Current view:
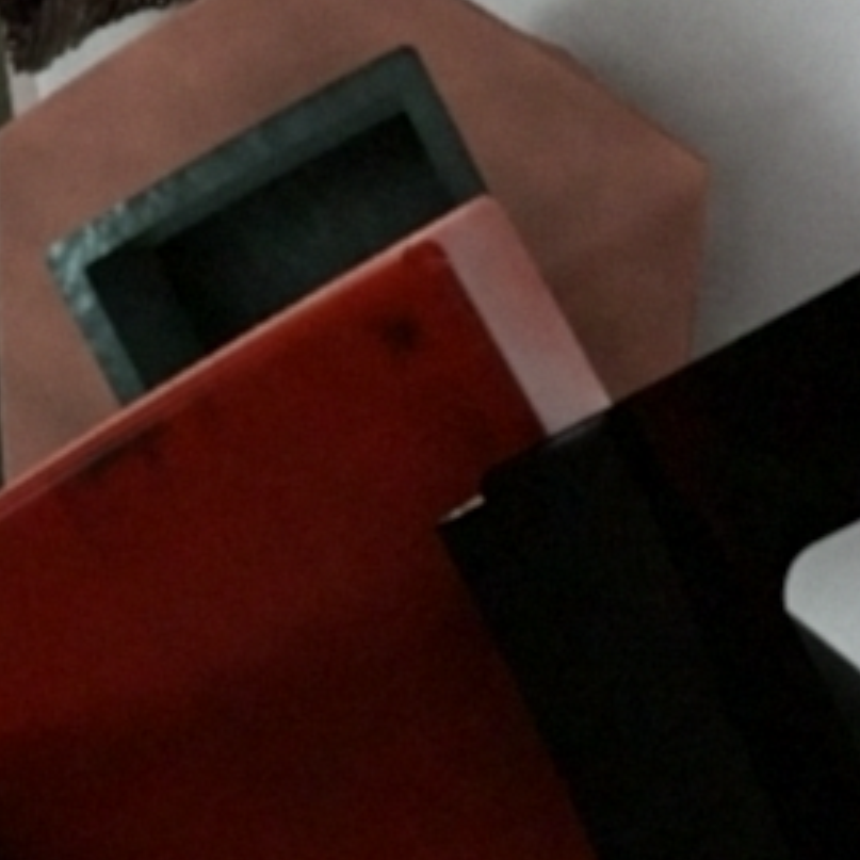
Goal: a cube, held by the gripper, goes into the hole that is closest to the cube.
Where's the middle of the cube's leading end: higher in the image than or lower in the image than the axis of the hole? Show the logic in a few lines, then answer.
Leading end at [404, 519], hole at [315, 349]
Gap along the axis ≈ 29.0 mm
Pushed straight in, it lands at [434, 440]
Its miss has a component of 86.7 px down in the image
Scale that way ≈ 7.24 px/mm
Offset = 86.7 / 7.24 = 12.0 mm
Final answer: lower
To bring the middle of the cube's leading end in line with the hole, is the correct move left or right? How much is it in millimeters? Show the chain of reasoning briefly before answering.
Leading end at [404, 519], hole at [315, 349]
Gap along the axis ≈ 29.0 mm
Pushed straight in, it lands at [434, 440]
Its miss has a component of 119.5 px right
Scale that way ≈ 7.37 px/mm
Offset = 119.5 / 7.37 = 16.2 mm
Final answer: left, 16.2 mm
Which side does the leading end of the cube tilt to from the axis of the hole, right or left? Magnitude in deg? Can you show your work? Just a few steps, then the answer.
Leading end at [404, 519]
50 mm back along its center line: [281, 821]
If it were straight, that would be at [287, 819]
The difference has a component of 5.6 px left
At about 16.24 px/mm, that's 5.6 / 16.24 = 0.3 mm
Its back end leans asin(0.3 / 50) = 0° that way
Final answer: 0°
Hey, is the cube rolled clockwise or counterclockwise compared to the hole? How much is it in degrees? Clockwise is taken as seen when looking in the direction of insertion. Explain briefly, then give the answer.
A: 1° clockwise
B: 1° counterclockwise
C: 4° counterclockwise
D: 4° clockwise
Across its leading end, its midline runs from [280, 314] to [516, 700]
Matched to the hole, that would run from [293, 307] to [503, 705]
So it's rolled about 4° counterclockwise
Final answer: C
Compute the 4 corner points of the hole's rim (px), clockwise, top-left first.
[80, 267], [395, 89], [568, 440], [248, 577]
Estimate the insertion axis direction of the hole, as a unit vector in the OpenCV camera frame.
[0.15, -0.26, 0.95]
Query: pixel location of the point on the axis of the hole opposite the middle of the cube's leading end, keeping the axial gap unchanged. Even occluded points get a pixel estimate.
[252, 404]
